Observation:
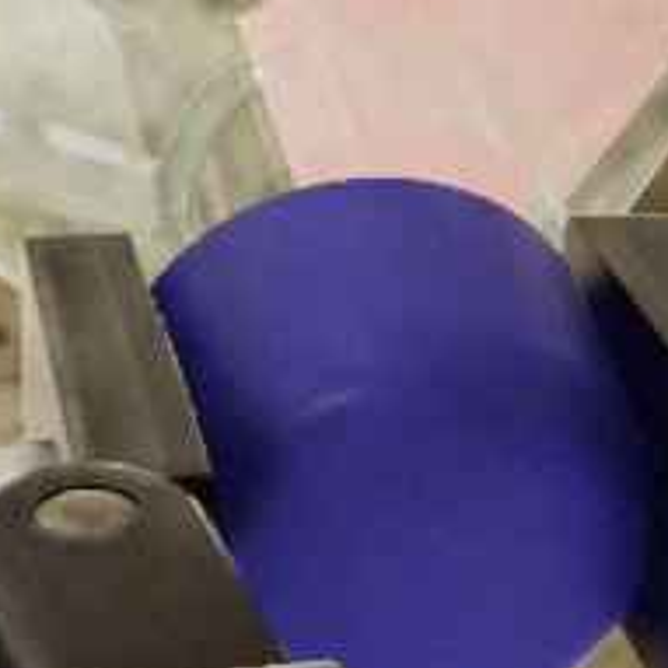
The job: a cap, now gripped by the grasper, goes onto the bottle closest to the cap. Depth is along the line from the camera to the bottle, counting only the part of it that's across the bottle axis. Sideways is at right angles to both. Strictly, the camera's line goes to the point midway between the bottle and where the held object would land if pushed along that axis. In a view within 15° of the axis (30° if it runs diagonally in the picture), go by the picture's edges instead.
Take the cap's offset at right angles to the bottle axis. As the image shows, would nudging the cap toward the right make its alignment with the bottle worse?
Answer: No

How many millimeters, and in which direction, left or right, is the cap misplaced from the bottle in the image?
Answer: 5 mm, left

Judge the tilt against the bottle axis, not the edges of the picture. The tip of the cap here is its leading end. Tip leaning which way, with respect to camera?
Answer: Toward the camera.

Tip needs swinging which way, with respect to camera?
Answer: Away from the camera.

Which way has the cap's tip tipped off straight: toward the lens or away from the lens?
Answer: Toward the lens, by 10°.
